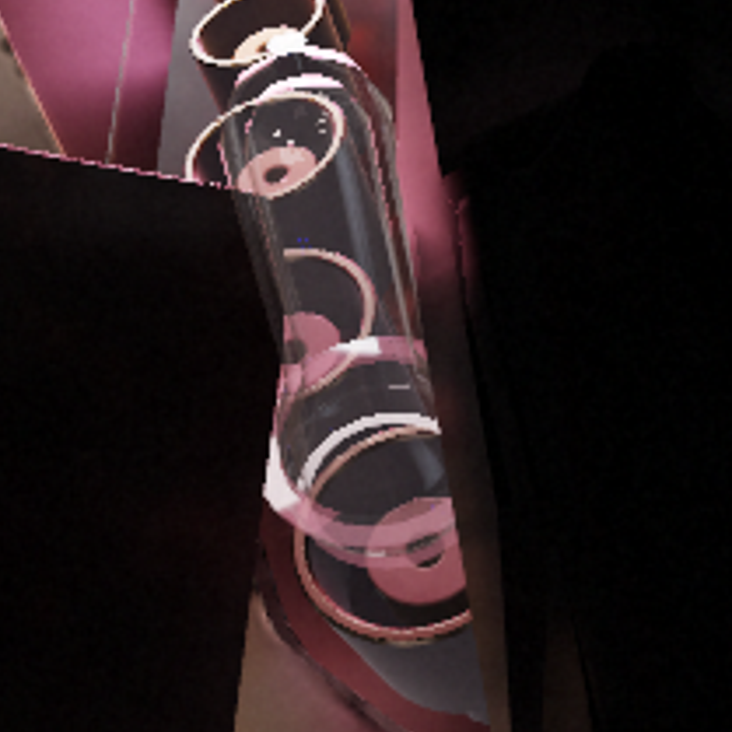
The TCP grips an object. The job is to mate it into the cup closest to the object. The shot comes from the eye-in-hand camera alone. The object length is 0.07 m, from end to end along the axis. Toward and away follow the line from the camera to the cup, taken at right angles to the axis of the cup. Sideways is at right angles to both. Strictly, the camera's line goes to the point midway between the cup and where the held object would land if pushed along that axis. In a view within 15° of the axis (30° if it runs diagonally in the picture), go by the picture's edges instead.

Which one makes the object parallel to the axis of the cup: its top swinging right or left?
Left
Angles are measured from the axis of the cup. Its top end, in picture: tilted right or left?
right
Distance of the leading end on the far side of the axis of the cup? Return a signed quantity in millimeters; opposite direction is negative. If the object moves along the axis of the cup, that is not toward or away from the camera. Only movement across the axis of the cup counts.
-3.6
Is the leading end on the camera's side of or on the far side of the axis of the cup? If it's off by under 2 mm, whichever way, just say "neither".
Camera's side
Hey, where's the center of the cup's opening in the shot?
(411, 526)
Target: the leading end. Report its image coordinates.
(389, 487)
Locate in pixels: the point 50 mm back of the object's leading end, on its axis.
(324, 220)
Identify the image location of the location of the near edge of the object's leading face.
(430, 559)
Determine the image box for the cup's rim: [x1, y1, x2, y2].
[307, 434, 522, 627]
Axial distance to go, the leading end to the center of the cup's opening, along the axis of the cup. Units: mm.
19.5 mm
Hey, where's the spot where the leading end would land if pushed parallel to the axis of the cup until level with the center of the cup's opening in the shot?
(422, 544)
